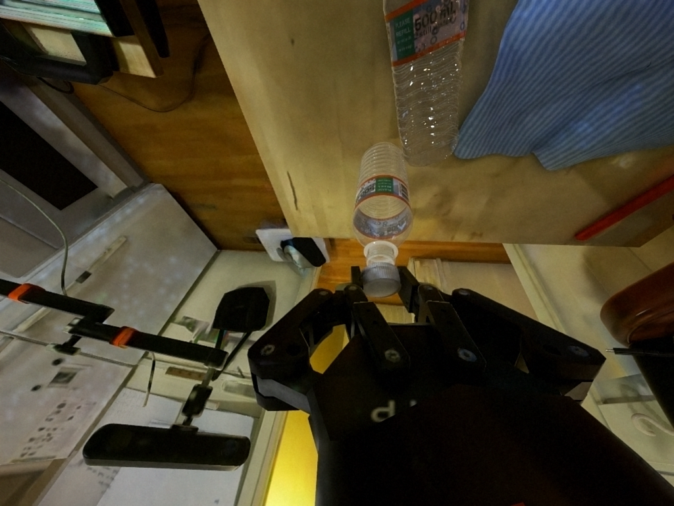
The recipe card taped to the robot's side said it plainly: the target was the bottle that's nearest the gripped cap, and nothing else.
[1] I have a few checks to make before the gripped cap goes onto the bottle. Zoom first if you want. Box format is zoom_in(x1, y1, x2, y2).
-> zoom_in(320, 220, 420, 320)
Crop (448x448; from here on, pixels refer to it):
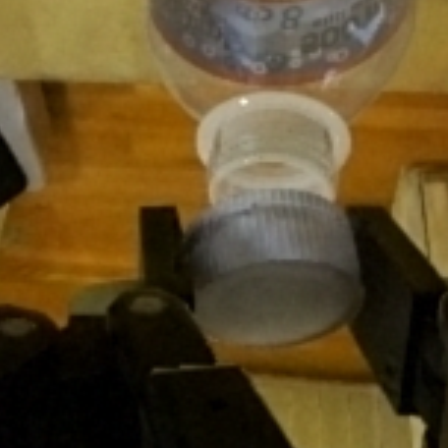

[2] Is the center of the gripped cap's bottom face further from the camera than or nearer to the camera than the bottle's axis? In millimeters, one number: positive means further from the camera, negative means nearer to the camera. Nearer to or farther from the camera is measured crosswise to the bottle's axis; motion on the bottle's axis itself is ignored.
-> -11

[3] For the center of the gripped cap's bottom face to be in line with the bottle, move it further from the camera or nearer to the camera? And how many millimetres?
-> 11 mm further

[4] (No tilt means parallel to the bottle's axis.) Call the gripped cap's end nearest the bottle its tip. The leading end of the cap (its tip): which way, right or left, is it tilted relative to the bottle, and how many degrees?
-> Left, 9°

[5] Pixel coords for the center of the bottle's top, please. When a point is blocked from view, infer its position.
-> [270, 197]

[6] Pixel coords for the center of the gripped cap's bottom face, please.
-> [264, 238]

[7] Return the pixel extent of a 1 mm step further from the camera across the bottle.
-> 3.0

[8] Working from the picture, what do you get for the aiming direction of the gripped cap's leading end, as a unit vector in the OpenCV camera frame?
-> [0.00, -0.75, 0.66]

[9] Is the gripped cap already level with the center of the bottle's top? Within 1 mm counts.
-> No

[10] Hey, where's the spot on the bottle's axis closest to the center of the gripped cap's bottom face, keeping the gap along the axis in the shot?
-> [268, 272]

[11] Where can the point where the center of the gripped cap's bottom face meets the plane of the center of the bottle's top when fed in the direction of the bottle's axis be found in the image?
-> [266, 162]
